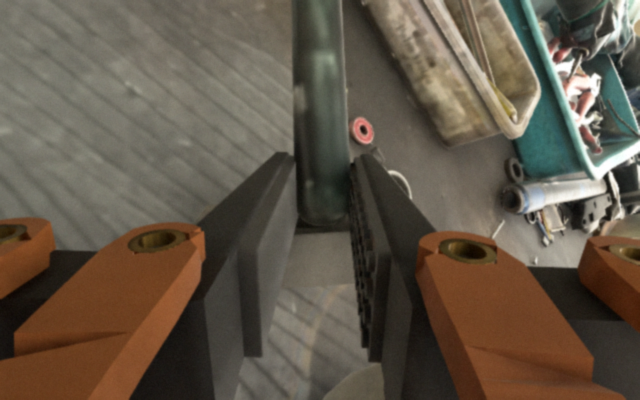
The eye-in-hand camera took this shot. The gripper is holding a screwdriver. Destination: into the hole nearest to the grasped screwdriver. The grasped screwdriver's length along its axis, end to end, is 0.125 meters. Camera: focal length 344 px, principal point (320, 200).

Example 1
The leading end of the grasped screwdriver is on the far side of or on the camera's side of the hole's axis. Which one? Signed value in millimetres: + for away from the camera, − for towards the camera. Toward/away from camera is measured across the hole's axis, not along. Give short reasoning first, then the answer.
Leading end at (324, 223), hole at (312, 217)
Gap along the axis ≈ 1.3 mm
Pushed straight in, it lands at (324, 227)
Its miss has a component of 10.0 px towards the camera
Scale that way ≈ 1.17 px/mm
Offset = 10.0 / 1.17 = 8.5 mm
Final answer: -8.5
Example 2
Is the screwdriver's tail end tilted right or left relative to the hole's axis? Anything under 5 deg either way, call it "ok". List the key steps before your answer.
Leading end at (324, 223)
50 mm back along its center line: (314, 55)
If it were straight, that would be at (316, 55)
The difference has a component of 2.1 px left
At about 3.71 px/mm, that's 2.1 / 3.71 = 0.6 mm
Its tail end leans asin(0.6 / 50) = 1° that way, so its leading end points right
Final answer: ok
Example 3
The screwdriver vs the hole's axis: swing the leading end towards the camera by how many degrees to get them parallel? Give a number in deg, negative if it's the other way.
+3
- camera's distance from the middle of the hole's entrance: 11.9 cm
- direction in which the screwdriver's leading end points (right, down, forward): [0.06, 0.92, 0.38]
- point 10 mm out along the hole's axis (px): (310, 190)
